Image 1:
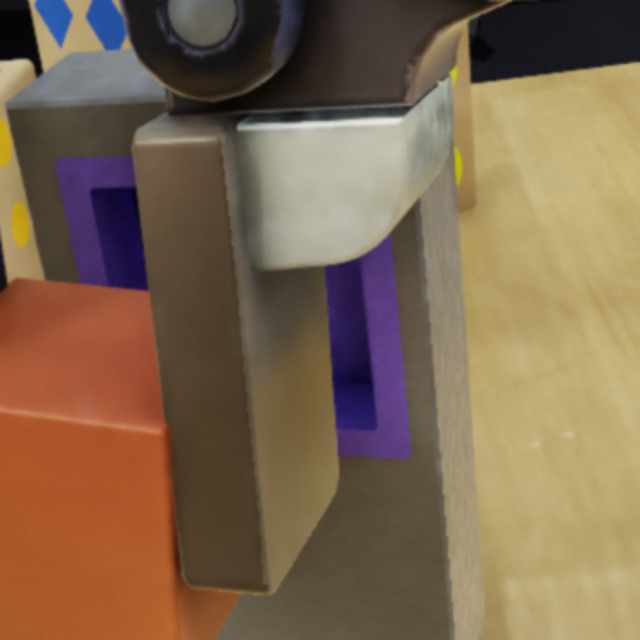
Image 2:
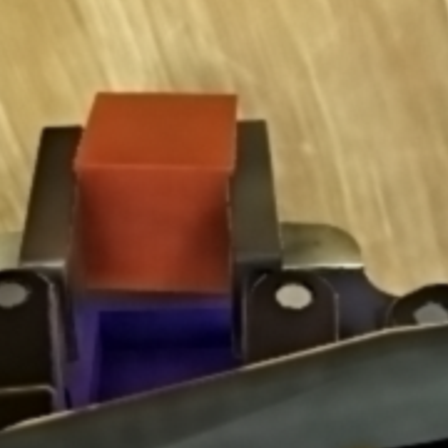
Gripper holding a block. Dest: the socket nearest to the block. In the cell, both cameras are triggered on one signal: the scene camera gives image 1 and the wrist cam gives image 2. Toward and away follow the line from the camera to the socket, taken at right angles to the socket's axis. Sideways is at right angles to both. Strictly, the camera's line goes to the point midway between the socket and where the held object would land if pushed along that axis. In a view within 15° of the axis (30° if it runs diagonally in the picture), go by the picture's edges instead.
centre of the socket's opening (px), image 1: (234, 310)
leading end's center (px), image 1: (145, 409)
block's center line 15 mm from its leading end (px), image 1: (80, 486)
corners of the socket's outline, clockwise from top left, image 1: (88, 187), (351, 182), (378, 431), (135, 419)
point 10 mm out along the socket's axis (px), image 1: (205, 353)
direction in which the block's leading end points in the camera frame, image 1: [0.37, -0.45, 0.81]
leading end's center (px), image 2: (164, 248)
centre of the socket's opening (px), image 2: (169, 353)
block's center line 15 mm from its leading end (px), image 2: (162, 177)
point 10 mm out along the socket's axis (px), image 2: (167, 312)
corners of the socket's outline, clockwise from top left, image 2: (98, 311), (241, 307), (250, 401), (88, 404)
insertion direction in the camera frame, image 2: [0.06, 0.84, 0.54]
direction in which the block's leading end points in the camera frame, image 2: [0.05, 0.80, 0.60]
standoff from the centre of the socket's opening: 26.1 mm
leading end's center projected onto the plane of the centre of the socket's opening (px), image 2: (169, 361)
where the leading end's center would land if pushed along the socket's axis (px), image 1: (231, 289)
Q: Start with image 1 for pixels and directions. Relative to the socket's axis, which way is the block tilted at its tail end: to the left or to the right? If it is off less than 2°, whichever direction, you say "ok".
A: left
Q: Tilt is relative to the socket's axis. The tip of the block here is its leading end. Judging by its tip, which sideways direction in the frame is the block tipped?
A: Right
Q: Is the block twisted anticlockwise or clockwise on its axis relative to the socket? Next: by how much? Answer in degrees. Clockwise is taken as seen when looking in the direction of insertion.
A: 5° clockwise
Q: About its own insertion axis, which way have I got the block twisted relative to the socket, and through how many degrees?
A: Clockwise, through 5 degrees.
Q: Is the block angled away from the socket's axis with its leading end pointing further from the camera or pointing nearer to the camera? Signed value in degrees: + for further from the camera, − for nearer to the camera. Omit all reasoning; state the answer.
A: 3
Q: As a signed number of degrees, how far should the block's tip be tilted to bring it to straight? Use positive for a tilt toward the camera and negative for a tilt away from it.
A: +3°
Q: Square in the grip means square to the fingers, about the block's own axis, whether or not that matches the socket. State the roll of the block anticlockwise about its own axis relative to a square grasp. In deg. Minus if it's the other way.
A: -5
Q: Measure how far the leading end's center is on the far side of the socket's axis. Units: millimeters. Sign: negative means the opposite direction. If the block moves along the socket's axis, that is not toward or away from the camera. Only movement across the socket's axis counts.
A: -2.0
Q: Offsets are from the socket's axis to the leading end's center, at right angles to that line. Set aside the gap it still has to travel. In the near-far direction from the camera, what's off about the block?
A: It's too near the camera.
